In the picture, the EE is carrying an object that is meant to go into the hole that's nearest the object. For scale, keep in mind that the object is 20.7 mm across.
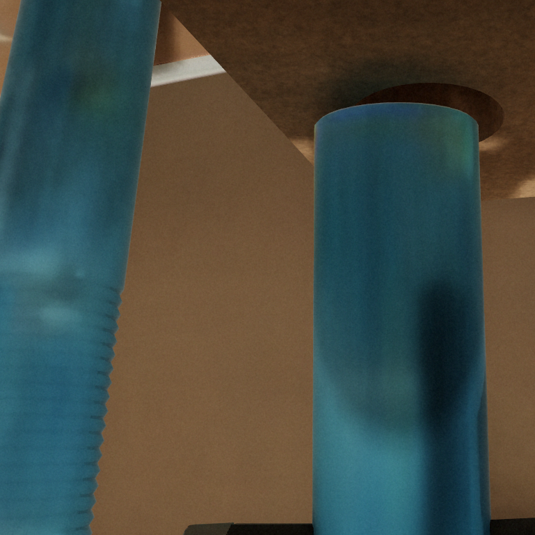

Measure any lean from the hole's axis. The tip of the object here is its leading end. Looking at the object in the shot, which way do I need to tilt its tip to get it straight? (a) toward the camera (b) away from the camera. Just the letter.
b
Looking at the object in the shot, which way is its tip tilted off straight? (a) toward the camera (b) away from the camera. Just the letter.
a
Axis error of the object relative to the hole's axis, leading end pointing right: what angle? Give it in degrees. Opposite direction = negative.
0
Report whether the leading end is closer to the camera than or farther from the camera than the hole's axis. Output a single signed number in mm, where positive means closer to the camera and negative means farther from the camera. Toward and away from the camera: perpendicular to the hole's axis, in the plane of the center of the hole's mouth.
7
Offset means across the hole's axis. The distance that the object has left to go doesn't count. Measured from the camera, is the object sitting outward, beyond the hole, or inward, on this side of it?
Inward
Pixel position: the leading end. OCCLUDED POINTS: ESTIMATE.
(396, 125)
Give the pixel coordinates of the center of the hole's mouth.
(426, 121)
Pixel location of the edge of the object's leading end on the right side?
(477, 123)
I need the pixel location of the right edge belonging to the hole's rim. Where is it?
(504, 120)
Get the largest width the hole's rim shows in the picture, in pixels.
155
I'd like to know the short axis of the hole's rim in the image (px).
69
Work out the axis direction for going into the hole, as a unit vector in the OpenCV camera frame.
[-0.01, -0.94, 0.34]
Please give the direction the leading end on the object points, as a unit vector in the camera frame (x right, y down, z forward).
[-0.02, -0.99, 0.16]
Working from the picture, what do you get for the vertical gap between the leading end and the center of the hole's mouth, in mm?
4
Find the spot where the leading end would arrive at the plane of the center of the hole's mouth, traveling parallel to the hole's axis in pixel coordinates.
(396, 98)
